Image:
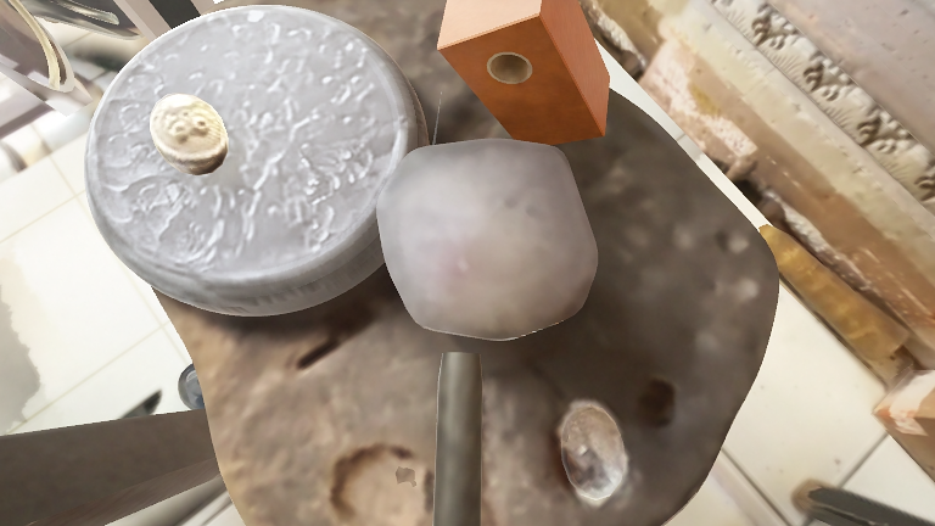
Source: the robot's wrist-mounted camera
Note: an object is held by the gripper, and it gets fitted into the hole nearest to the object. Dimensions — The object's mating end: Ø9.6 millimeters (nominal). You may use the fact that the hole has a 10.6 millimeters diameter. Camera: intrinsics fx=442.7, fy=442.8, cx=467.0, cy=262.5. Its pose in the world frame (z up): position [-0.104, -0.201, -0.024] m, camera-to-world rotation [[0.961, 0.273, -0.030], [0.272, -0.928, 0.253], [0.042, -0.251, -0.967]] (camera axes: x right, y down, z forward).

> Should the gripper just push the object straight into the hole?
No. Tilt the object's tail end 8 degrees left, pivoting on its leading end. Shift the object 1.6 mm to the far side. Then guide it straight in.

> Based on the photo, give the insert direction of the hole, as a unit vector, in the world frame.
[-0.11, 0.99, 0.00]

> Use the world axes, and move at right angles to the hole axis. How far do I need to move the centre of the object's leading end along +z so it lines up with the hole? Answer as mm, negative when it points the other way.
-1.6

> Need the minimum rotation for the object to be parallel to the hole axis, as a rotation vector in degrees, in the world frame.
[0, 0, -8]

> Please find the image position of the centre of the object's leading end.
(461, 353)

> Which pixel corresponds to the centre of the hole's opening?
(509, 68)

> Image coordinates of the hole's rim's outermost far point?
(507, 81)

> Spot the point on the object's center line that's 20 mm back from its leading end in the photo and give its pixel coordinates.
(458, 450)

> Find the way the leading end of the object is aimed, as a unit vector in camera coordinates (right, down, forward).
[0.02, -0.97, 0.26]

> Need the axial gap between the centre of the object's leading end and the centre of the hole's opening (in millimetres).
76.8 mm

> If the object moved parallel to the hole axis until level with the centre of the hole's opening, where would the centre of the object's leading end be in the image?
(508, 64)

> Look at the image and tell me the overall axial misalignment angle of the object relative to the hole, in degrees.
8 degrees
